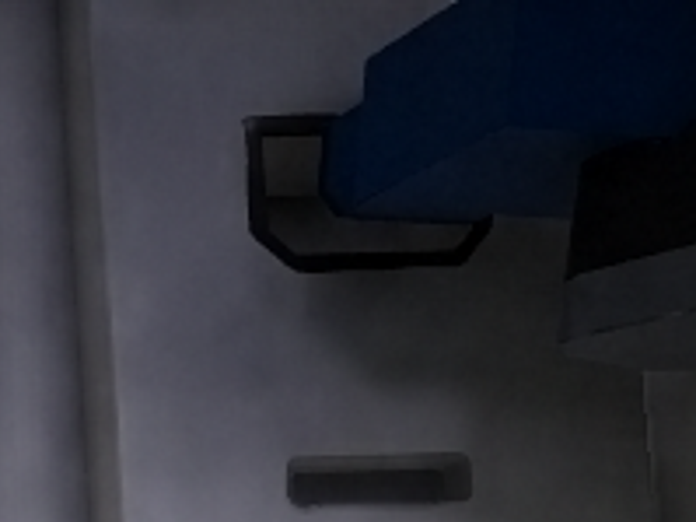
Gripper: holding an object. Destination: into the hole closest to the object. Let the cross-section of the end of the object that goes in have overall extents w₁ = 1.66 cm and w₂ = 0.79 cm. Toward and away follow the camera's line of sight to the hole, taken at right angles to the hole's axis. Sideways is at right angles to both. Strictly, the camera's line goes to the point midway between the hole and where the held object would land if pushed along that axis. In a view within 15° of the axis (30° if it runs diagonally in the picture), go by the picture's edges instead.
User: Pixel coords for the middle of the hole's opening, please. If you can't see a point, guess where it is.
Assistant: [370, 191]
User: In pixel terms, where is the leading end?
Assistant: [405, 176]
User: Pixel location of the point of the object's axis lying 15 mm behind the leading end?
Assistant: [528, 112]
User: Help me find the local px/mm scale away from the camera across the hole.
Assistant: 10.3
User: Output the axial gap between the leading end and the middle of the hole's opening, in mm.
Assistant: 5
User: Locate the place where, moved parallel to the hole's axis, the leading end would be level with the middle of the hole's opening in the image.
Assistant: [375, 203]
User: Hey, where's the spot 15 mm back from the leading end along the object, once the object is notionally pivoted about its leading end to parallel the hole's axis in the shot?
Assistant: [515, 77]
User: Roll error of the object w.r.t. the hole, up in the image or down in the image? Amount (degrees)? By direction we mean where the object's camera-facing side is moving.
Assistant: 3° up
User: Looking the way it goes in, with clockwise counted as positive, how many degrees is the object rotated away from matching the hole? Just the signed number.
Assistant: +3
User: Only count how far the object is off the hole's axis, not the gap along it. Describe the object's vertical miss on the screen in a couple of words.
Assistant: Too far down
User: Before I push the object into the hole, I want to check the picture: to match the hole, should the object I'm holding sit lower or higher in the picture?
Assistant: higher
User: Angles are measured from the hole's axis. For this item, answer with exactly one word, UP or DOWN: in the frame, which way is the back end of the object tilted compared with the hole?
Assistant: DOWN
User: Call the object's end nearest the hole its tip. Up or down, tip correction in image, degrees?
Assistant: Down 11°
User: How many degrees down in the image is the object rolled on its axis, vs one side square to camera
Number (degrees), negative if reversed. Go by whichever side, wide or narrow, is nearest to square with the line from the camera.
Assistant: -29
